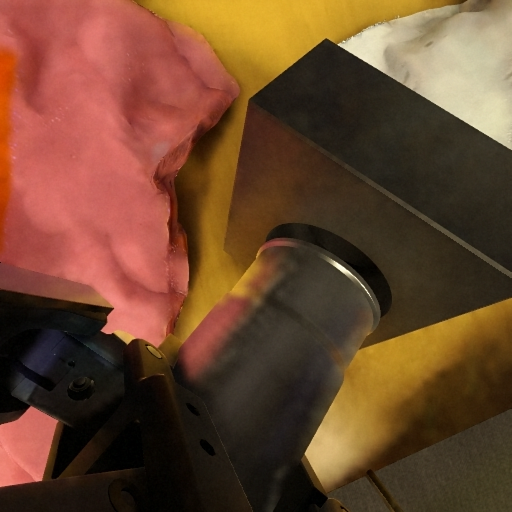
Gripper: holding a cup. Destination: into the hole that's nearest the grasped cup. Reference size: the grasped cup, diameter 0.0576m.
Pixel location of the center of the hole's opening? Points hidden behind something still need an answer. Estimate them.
x=322, y=275
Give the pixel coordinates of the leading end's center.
x=313, y=289
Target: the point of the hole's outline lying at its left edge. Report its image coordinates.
x=265, y=239
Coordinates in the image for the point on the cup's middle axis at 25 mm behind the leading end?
x=281, y=335
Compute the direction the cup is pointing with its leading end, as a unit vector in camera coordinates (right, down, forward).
[0.58, -0.66, 0.47]
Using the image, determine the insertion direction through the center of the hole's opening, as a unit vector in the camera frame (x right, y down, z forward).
[0.58, -0.69, 0.44]
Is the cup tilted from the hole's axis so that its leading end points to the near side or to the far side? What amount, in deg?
2 degrees to the far side
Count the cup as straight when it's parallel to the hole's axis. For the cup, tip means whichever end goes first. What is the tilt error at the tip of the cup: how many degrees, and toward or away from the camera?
2° away from the camera
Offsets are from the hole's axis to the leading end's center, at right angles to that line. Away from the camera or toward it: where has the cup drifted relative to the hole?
Toward it
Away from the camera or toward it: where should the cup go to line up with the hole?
Away from it
